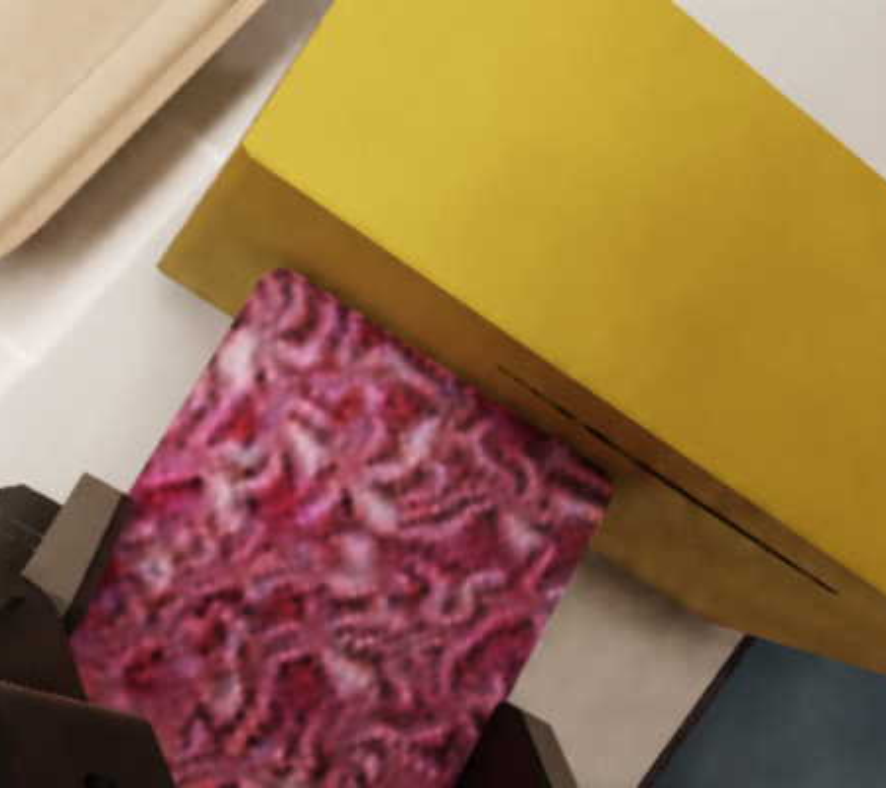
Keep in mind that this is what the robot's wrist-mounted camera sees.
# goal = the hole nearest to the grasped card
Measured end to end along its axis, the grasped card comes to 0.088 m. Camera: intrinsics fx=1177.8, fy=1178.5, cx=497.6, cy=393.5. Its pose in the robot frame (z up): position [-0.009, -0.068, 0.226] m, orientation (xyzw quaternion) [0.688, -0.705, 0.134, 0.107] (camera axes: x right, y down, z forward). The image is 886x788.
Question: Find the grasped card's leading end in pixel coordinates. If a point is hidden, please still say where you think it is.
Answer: (455,374)

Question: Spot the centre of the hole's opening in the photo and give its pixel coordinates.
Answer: (672,485)

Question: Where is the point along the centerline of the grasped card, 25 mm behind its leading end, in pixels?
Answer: (360,538)

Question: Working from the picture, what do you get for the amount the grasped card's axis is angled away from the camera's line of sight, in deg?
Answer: 81

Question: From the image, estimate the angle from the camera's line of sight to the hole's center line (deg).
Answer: 78

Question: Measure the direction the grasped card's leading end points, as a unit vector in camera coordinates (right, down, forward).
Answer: [0.49, -0.86, 0.16]

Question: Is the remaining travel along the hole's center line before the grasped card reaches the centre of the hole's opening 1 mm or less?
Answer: Yes

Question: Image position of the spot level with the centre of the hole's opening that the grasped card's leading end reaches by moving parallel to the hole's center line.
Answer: (457,370)

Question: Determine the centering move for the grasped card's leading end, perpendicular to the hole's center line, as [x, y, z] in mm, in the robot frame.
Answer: [-16.0, -24.6, 13.3]

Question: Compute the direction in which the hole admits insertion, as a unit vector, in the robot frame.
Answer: [0.84, -0.55, 0.00]

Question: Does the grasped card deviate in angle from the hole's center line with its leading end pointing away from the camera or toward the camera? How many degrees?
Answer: 3° toward

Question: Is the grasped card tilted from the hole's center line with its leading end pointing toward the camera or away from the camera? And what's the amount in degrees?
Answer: 3° toward

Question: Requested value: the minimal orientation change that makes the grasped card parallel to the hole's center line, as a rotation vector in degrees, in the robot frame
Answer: [1, 2, -1]

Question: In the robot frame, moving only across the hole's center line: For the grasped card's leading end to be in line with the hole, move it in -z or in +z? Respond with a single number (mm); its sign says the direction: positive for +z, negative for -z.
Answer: 13.3

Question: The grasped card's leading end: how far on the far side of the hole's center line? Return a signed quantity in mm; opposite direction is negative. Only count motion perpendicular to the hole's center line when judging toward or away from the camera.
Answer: 2.9
